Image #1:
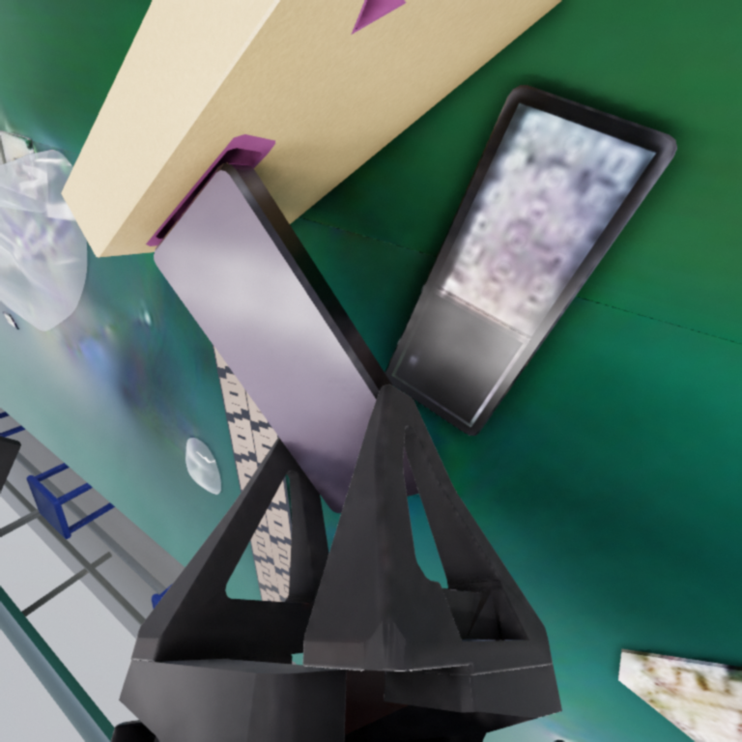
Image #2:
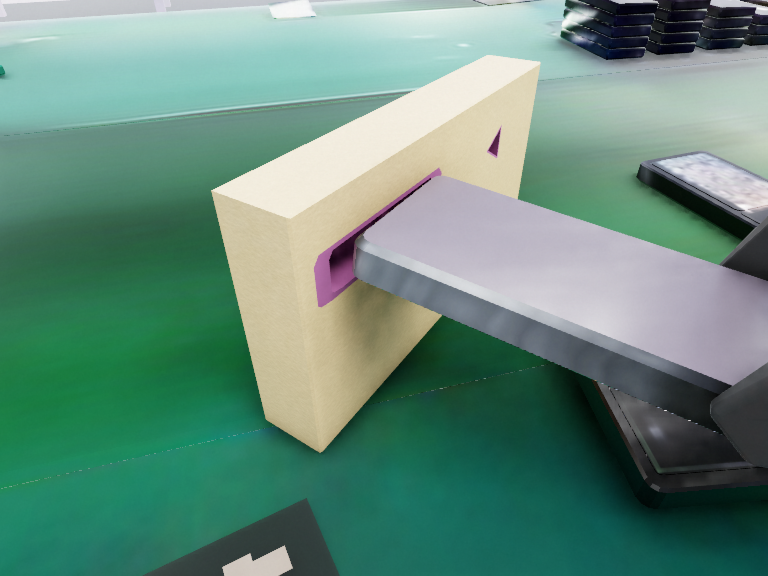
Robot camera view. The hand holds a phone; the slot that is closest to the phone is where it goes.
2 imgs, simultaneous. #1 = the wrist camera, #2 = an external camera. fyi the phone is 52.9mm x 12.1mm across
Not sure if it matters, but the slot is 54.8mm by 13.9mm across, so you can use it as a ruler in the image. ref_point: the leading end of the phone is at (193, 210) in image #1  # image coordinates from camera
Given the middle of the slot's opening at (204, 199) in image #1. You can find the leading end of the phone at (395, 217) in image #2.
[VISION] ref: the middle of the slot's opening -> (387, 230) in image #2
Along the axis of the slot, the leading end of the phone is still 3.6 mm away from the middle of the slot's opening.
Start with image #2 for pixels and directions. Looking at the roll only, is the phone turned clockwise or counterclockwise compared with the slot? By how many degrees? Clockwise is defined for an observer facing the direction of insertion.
Clockwise, 4°
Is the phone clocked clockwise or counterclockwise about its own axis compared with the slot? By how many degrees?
Clockwise, 4°
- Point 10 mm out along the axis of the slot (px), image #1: (218, 226)
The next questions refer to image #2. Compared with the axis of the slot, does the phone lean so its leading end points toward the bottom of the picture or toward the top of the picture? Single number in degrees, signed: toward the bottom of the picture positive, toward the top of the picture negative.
-2
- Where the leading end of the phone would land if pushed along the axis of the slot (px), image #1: (188, 200)
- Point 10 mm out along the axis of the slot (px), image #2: (415, 240)
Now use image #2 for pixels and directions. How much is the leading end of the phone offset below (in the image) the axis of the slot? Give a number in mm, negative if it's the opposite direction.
-4.3
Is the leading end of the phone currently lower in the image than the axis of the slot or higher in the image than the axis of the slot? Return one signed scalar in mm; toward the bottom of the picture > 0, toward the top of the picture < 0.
-4.3
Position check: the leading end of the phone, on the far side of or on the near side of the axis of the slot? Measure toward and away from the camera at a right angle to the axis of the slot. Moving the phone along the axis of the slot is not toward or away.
Near side
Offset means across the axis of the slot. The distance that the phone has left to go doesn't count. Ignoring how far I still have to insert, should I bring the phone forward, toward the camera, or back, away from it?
I should bring it back.
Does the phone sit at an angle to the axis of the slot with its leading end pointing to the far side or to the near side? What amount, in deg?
Near side, 7°
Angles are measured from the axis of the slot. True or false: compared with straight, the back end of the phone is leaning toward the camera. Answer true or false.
false
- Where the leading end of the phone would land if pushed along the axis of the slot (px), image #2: (385, 214)
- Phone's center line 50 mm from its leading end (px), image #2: (566, 280)
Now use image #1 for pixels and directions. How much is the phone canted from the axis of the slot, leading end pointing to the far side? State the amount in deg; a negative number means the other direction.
-1
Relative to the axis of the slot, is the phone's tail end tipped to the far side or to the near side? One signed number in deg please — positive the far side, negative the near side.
1
